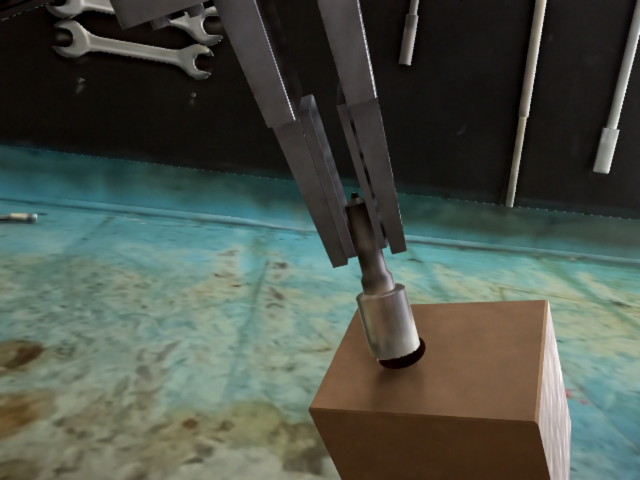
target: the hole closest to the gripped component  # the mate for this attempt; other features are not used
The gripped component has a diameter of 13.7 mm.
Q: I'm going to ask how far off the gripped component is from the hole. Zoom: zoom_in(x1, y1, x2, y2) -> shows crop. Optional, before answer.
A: zoom_in(180, 160, 480, 460)
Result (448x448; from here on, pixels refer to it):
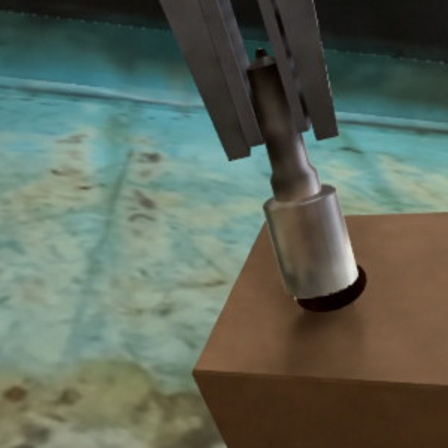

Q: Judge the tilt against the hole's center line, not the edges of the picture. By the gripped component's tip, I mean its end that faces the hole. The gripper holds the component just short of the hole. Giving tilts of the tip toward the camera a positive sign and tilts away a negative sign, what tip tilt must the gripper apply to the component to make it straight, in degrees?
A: -20°

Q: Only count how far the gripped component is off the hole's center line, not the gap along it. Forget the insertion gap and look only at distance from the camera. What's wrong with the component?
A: Too close to the camera.
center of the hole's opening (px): (329,285)
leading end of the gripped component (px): (321,283)
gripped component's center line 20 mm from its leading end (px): (294,181)
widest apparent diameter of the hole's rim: 75 px
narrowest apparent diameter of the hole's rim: 49 px
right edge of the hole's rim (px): (365,273)
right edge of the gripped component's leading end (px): (358,274)
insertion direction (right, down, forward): [0.33, 0.83, 0.45]
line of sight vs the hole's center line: 50°
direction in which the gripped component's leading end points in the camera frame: [0.26, 0.96, 0.12]
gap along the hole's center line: 6 mm
